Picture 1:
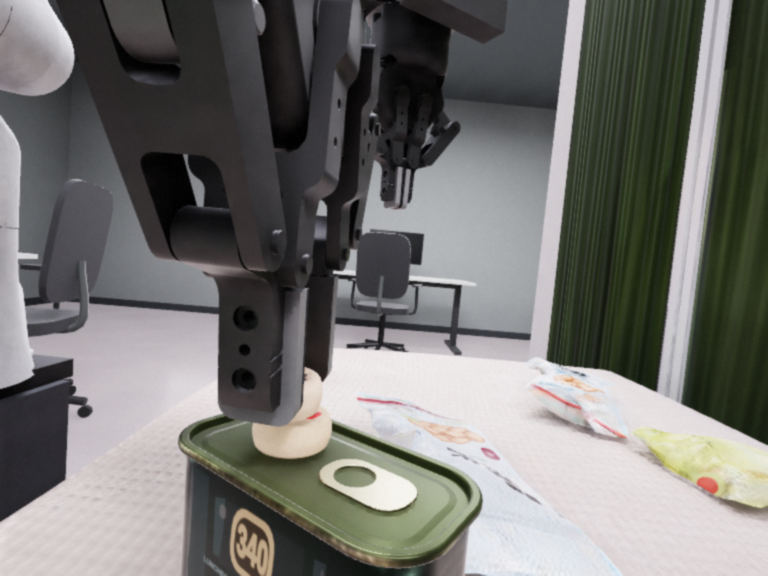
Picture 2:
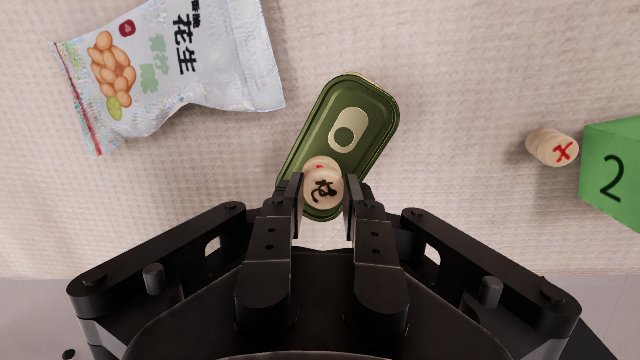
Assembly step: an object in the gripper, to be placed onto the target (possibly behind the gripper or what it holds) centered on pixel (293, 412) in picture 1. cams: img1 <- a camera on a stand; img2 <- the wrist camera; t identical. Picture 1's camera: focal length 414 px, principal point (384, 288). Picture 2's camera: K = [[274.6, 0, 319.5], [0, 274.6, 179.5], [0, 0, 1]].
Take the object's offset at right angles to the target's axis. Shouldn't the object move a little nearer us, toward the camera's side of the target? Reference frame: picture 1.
No
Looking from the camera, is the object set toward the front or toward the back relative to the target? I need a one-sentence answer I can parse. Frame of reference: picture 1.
It is set toward the front.
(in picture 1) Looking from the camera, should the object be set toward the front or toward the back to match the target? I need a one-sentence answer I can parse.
It should be set toward the back.
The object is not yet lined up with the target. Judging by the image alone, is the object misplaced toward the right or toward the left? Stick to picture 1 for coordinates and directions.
Toward the left
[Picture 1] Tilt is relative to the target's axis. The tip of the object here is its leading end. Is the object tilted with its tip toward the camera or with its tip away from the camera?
It's tilted 6° with its tip away from the camera.
